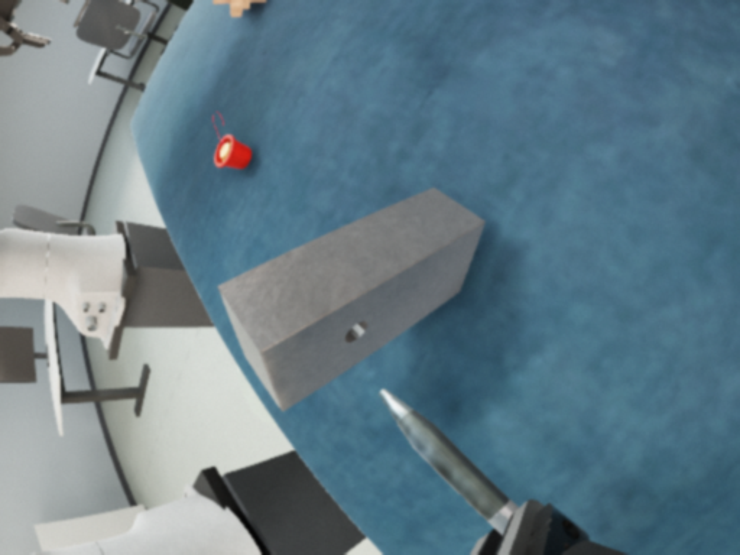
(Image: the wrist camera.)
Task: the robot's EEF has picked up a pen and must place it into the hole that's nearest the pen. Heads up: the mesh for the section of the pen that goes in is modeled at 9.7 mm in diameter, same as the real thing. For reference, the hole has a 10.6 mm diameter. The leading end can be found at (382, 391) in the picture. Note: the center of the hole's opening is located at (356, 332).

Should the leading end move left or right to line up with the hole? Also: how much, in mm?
right, 7.7 mm

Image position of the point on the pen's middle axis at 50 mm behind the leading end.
(488, 500)

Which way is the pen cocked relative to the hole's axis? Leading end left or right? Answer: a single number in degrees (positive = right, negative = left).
0

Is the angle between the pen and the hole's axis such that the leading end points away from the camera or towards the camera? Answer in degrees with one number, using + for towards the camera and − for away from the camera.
-6

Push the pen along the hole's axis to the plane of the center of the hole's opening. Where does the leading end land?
(337, 342)

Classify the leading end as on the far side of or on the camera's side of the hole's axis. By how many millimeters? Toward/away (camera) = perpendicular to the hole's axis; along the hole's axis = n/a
camera's side, 4.3 mm

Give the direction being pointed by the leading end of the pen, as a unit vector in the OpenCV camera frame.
[-0.61, -0.54, 0.57]

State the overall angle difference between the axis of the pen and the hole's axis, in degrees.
6 degrees
